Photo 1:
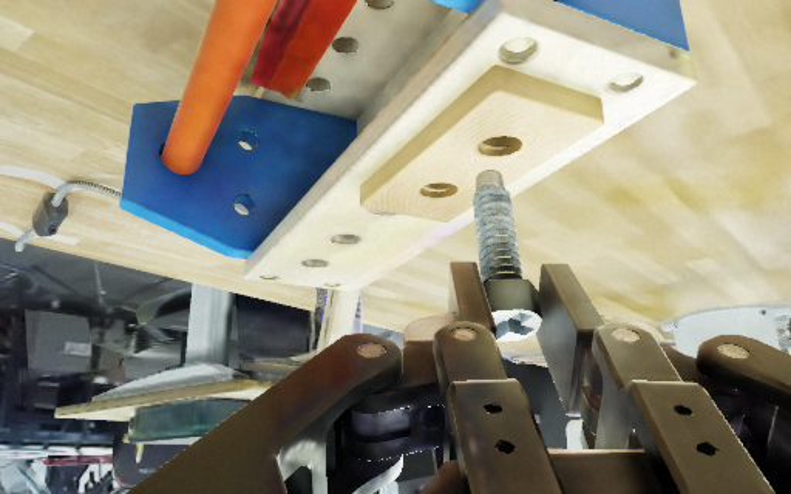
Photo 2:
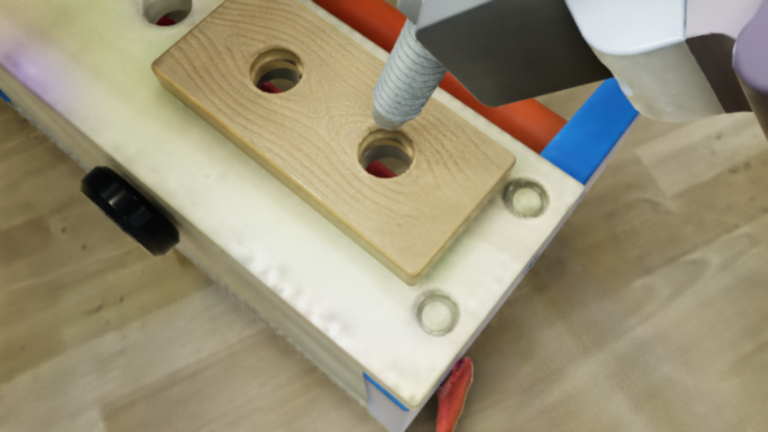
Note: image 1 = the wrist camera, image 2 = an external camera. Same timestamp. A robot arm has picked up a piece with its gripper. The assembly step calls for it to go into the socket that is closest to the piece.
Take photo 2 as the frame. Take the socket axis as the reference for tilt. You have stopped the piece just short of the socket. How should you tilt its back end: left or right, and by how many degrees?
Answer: Left, 14°
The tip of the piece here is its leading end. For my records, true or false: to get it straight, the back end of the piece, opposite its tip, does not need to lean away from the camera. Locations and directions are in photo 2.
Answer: False
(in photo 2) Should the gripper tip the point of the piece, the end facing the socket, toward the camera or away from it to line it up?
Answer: Toward the camera
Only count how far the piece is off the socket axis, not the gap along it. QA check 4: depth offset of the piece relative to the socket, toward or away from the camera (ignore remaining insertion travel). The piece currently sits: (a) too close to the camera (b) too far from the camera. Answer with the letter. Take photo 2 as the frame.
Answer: b
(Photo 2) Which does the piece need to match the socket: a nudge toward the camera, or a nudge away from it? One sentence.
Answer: It needs a nudge toward the camera.
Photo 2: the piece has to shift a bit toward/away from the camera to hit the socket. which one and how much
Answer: toward, 4.2 mm
